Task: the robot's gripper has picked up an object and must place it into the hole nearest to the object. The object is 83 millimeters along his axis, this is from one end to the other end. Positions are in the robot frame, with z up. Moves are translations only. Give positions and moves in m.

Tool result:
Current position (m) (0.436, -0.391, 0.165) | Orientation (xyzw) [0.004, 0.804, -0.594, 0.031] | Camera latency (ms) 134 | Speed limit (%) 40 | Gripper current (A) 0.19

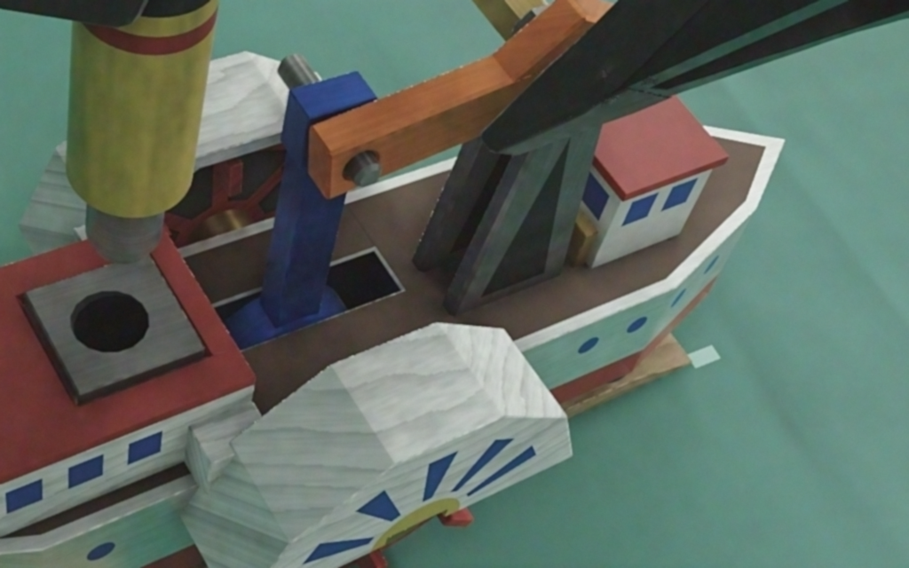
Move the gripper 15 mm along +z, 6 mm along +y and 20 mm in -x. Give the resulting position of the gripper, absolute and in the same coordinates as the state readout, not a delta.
(0.416, -0.385, 0.180)

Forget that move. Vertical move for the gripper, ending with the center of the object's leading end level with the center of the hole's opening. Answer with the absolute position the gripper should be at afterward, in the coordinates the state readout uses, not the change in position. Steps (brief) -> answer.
Now at (0.436, -0.391, 0.165)
Move by (0.000, 0.000, -0.015)
x: 0.436 + 0.000 = 0.436
y: -0.391 + 0.000 = -0.391
z: 0.165 - 0.015 = 0.150
Answer: (0.436, -0.391, 0.150)
